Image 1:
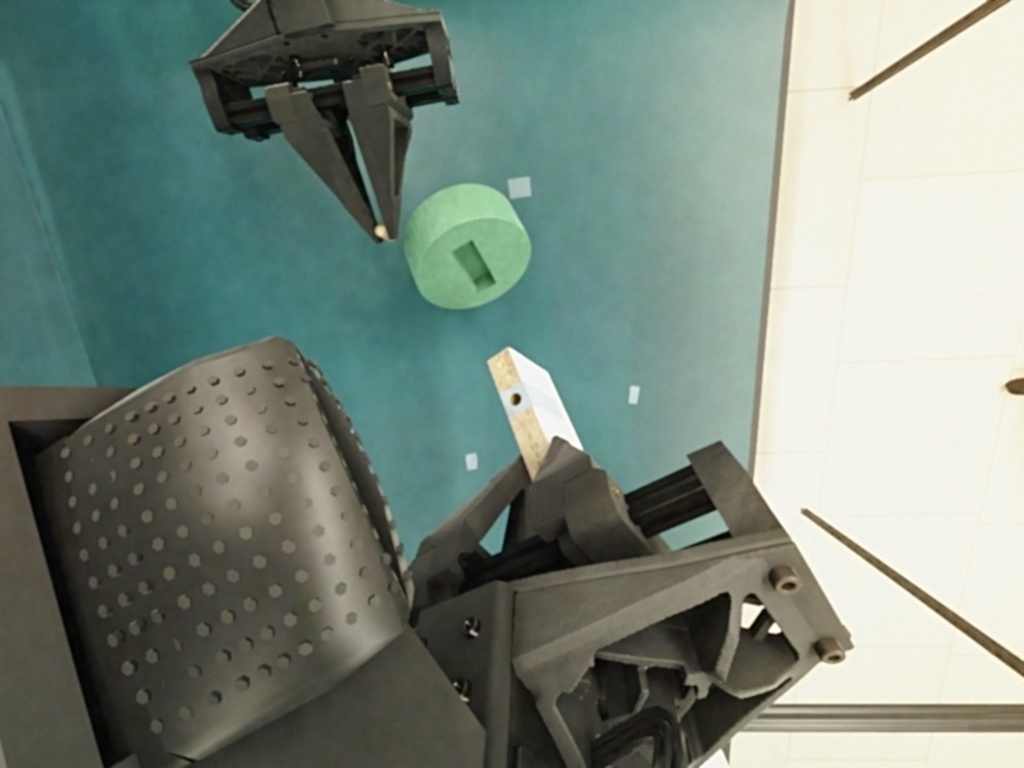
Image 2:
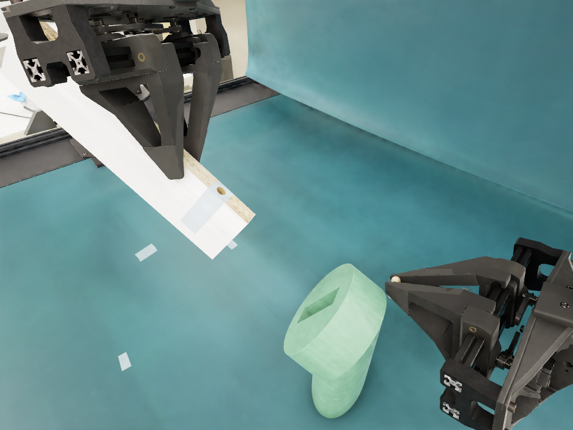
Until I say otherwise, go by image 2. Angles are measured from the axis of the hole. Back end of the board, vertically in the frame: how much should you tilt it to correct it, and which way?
3°, down
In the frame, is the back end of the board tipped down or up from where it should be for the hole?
up
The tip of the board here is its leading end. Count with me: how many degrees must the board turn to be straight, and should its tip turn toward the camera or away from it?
3 degrees, toward the camera.
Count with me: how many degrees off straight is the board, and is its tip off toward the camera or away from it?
3 degrees, away from the camera.
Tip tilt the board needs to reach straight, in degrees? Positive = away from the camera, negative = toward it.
-3°
